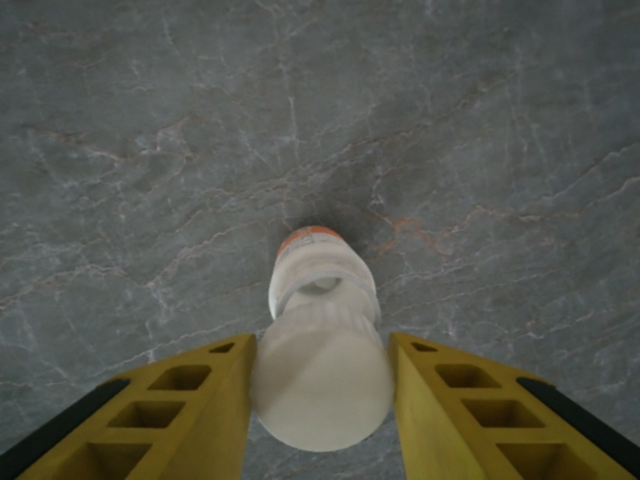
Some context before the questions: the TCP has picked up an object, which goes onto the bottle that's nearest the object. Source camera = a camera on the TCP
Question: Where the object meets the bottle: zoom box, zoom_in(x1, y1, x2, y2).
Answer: zoom_in(160, 170, 470, 480)
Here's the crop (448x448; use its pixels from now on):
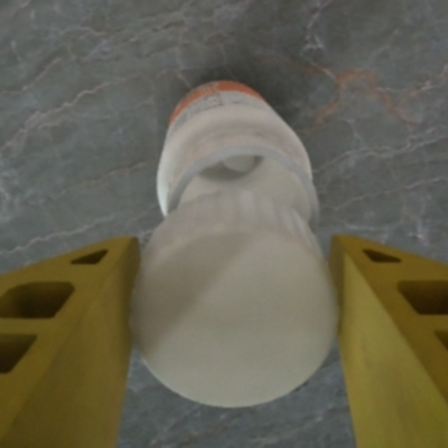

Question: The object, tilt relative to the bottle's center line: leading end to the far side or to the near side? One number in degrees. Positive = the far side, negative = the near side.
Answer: 0

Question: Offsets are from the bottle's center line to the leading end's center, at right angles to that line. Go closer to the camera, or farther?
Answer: Closer.

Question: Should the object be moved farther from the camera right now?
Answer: No

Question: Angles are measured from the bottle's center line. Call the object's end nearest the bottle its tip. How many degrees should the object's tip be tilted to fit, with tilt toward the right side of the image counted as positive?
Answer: -3°

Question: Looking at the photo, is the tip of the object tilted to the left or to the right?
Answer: To the right.

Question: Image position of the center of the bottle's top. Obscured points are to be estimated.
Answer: [244, 219]

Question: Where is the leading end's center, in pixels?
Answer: [232, 274]

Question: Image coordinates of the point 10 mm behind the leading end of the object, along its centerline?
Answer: [234, 304]

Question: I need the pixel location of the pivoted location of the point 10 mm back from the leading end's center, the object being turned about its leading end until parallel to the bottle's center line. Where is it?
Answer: [236, 303]

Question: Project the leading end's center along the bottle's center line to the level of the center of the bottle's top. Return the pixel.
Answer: [231, 268]
